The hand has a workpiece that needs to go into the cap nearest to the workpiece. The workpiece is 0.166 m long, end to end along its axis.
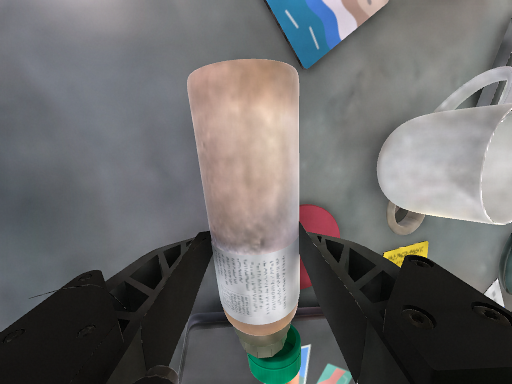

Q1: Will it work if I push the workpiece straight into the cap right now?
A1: Not yet. Tilt the workpiece's tail end 14 deg further from the camera, pivoting on its leading end. Shift the workpiece 7.1 mm to the right and 2.5 mm further from the camera. Then push it straight in.
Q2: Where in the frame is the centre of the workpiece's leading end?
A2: [262, 332]
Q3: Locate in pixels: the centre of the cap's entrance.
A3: [272, 337]
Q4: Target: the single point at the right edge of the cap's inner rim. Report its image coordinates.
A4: [295, 335]
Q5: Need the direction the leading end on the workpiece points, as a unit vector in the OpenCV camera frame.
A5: [0.07, 0.95, 0.29]
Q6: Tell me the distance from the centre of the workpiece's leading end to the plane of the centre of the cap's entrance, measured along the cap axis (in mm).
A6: 6.6 mm
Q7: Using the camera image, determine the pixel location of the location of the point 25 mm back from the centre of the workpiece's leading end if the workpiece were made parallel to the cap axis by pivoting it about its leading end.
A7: [260, 298]
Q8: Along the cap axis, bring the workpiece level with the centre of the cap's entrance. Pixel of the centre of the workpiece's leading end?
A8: [263, 340]
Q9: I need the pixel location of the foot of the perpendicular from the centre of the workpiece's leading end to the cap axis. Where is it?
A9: [272, 328]
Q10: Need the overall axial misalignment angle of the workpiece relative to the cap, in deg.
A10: 14 deg
